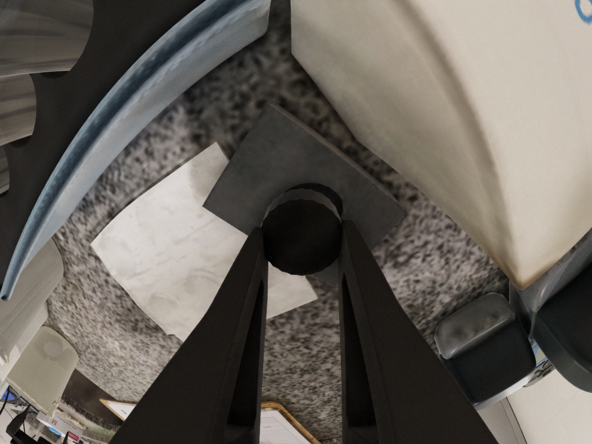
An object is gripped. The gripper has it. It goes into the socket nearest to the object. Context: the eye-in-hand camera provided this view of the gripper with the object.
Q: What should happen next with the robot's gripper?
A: Tilt the object's rear end 4° away from the camera, pivoting on its leading end. Shift the object 3.0 mm right and 2.8 mm away from the camera. Then guide it straight in.
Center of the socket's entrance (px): (310, 217)
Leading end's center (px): (301, 223)
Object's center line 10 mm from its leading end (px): (301, 237)
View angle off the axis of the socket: 26°
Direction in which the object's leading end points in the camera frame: [0.02, -0.39, 0.92]
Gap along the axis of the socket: 10.9 mm
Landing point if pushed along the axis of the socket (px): (301, 210)
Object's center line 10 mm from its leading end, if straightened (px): (302, 238)
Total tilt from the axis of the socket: 4°
